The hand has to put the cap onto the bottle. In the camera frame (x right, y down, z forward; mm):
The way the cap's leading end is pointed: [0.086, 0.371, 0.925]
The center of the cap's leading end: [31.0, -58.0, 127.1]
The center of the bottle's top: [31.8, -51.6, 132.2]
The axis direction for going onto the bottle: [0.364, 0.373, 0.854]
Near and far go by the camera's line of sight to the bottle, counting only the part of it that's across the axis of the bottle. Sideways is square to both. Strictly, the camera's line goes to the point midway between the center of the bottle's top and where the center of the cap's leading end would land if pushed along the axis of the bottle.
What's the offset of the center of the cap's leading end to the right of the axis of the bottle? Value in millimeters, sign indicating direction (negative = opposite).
2.0

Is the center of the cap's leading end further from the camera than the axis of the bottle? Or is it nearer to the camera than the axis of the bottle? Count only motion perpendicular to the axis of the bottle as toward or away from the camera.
Further

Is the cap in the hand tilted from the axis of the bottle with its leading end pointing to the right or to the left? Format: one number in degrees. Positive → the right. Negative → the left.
-16

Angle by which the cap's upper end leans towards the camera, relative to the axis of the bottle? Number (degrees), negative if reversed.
3
